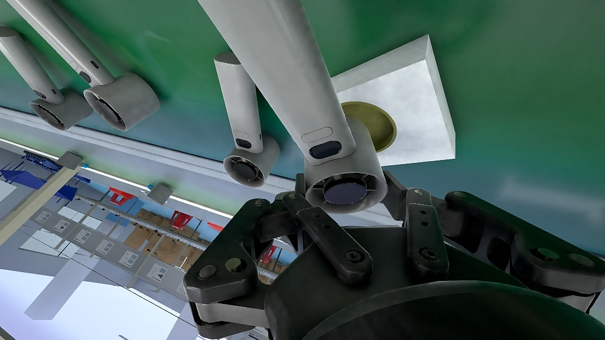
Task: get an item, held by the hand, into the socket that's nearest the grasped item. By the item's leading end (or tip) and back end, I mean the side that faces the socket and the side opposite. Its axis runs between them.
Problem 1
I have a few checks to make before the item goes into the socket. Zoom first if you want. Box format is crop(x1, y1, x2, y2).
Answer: crop(260, 50, 450, 240)
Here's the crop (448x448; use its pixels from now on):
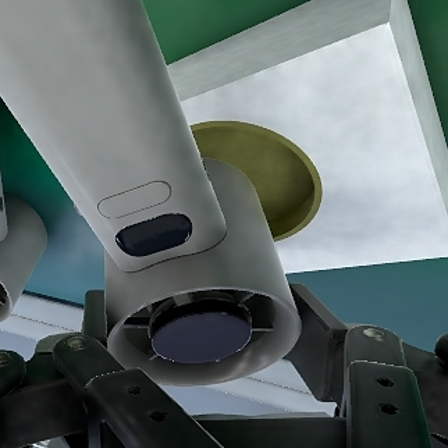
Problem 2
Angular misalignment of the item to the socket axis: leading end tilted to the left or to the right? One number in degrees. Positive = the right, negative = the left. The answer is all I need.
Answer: -21.4
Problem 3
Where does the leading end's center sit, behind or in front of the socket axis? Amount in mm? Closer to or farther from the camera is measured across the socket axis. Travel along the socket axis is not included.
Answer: Behind, 4.1 mm
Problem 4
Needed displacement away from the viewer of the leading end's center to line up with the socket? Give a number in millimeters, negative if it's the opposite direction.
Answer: -4.1
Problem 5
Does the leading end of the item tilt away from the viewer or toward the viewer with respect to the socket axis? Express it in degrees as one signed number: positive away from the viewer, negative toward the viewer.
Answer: 7.5
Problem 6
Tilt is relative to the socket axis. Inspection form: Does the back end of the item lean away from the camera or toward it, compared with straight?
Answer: The back end leans 7.5° toward the camera.
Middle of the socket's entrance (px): (230, 190)
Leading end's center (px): (179, 215)
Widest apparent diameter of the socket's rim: 161 px
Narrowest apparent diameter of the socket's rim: 112 px
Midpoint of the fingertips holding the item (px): (190, 308)
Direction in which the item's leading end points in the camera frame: [-0.03, -0.79, 0.61]
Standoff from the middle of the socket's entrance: 14.8 mm
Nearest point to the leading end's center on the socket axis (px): (221, 220)
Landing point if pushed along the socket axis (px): (190, 186)
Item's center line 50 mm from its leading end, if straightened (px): (137, 333)
